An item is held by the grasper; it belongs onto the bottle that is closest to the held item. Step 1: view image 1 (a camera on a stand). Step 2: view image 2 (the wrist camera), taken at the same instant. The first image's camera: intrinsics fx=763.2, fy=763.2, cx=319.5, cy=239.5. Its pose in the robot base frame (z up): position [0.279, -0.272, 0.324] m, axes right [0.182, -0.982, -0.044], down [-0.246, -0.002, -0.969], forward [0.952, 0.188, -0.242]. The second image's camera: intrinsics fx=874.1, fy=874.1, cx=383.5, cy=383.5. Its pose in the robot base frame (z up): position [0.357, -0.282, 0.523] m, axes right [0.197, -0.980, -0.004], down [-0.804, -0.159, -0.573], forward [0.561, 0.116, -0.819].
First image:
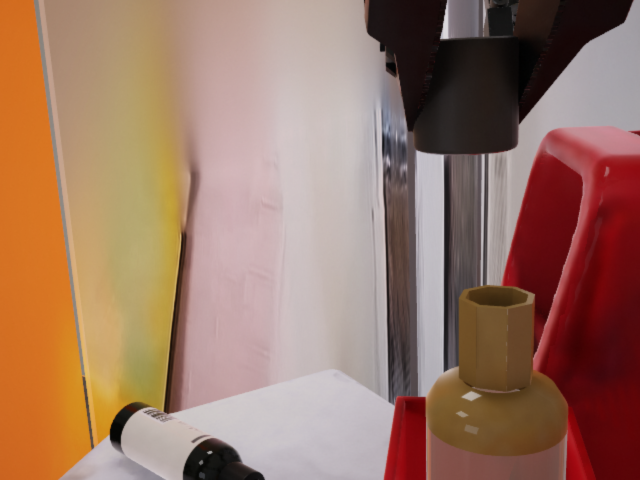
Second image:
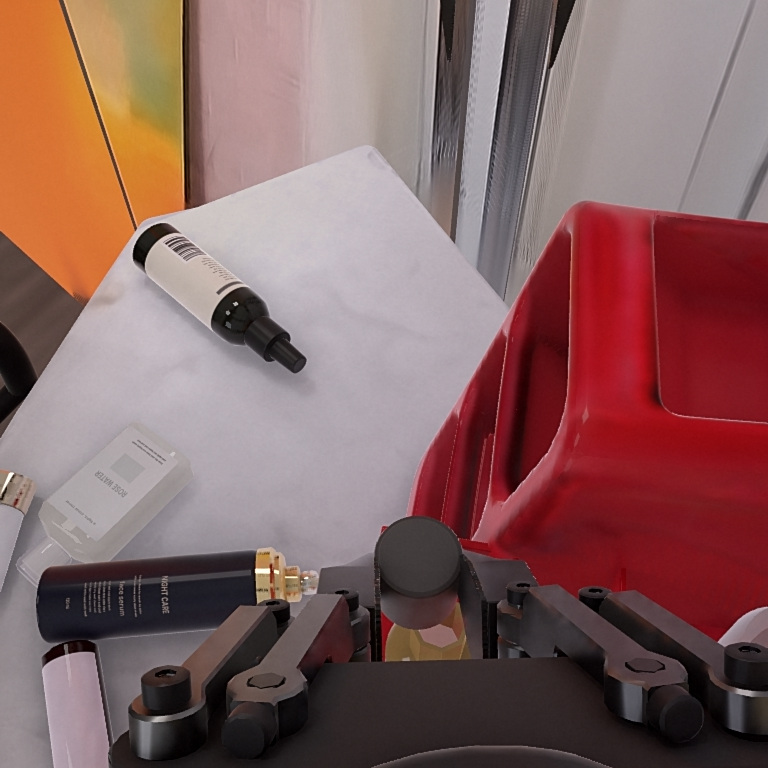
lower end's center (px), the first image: (465, 149)
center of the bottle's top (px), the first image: (496, 296)
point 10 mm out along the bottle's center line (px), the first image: (497, 254)
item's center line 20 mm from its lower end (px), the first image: (465, 53)
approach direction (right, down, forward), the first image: [0.04, 0.97, 0.24]
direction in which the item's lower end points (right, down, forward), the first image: [0.05, 0.97, 0.24]
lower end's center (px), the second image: (416, 590)
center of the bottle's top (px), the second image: (439, 623)
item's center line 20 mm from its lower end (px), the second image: (418, 559)
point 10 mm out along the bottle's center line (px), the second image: (441, 611)
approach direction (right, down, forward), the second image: [0.00, 0.57, 0.82]
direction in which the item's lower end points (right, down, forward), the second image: [0.01, 0.58, 0.82]
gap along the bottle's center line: 35 mm
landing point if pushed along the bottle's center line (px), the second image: (413, 635)
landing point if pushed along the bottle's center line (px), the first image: (465, 302)
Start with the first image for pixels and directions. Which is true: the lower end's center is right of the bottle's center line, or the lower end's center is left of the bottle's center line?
left
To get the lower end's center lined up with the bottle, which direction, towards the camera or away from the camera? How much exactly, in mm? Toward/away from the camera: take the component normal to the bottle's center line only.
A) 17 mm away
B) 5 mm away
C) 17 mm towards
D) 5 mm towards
B
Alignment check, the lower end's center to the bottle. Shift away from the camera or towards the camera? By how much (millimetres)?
away, 5 mm
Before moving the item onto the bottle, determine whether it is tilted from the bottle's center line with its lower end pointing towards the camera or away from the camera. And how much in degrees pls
0°
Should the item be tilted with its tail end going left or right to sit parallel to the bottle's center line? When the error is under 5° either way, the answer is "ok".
ok
